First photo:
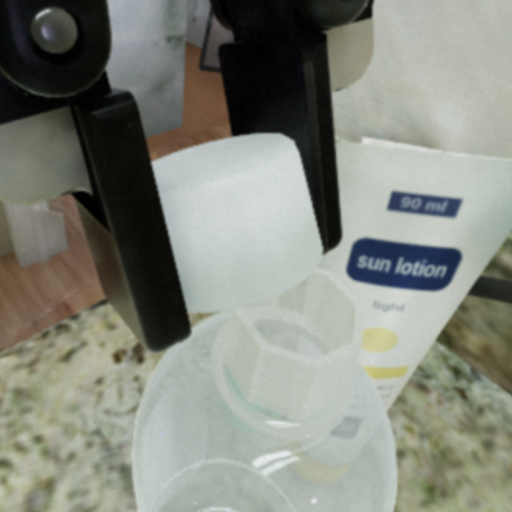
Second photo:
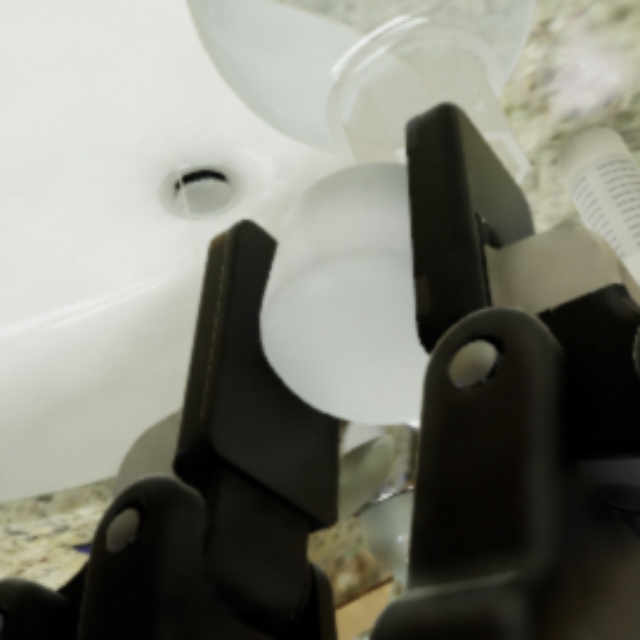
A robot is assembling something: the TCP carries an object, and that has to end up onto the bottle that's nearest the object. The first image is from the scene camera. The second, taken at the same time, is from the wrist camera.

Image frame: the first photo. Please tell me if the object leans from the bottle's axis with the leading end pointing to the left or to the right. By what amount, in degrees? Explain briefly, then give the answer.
Leading end at [234, 263]
10 mm back along its center line: [219, 208]
If it were straight, that would be at [241, 217]
The difference has a component of 24.9 px to the left
At about 6.3 px/mm, that's 24.9 / 6.3 = 4.0 mm
Its rear end leans asin(4.0 / 10) = 24° that way, so its leading end points to the right
So: 24° right
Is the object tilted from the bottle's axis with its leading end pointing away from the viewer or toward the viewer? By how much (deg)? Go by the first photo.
16° toward
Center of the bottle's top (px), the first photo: [298, 305]
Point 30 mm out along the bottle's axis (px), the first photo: [337, 164]
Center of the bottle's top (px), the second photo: [452, 188]
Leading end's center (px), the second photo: [387, 255]
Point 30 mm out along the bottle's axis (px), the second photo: [526, 368]
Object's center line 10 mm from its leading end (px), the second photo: [381, 301]
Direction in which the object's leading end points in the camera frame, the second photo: [0.05, -0.59, 0.81]
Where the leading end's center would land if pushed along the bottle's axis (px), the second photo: [370, 204]
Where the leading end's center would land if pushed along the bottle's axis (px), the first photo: [229, 299]
